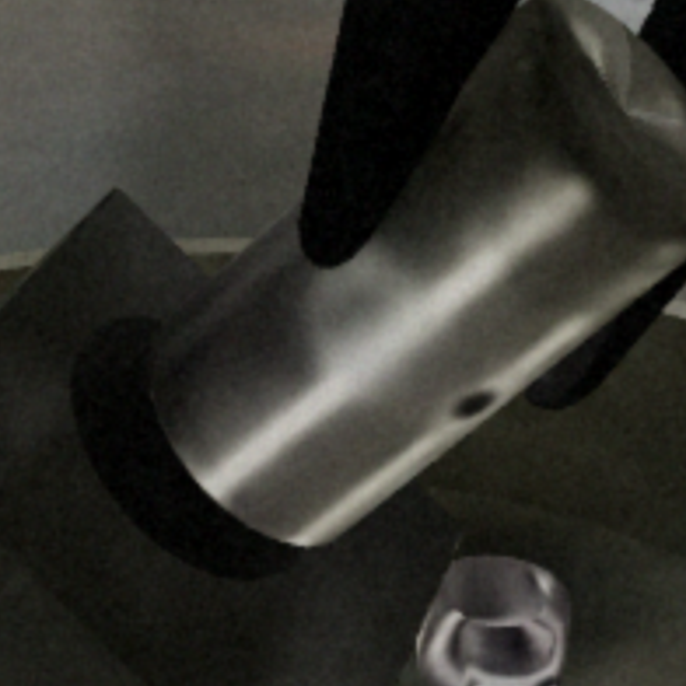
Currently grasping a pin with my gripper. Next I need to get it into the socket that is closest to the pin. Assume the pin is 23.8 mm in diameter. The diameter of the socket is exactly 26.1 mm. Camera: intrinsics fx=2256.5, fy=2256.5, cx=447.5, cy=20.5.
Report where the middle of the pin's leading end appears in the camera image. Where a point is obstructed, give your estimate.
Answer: [245, 432]
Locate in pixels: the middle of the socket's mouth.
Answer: [195, 444]
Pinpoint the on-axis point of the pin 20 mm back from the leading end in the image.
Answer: [407, 296]
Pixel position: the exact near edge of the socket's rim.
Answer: [120, 508]
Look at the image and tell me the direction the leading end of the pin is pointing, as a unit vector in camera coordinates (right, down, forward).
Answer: [-0.70, 0.63, 0.34]
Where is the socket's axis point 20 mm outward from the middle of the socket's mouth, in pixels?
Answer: [347, 313]
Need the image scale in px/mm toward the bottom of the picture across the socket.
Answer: 11.7
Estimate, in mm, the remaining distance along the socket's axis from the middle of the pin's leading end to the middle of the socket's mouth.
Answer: 2.9 mm
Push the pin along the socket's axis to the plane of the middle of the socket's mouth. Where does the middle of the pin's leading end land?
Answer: [224, 450]
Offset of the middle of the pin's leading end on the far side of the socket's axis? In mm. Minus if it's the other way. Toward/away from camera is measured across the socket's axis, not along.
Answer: 2.6
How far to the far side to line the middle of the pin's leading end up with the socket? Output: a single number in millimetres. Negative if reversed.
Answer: -2.6
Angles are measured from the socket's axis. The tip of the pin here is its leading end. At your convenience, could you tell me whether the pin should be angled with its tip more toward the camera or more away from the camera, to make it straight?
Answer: Away
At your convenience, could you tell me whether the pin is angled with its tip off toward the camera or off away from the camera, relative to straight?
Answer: Toward
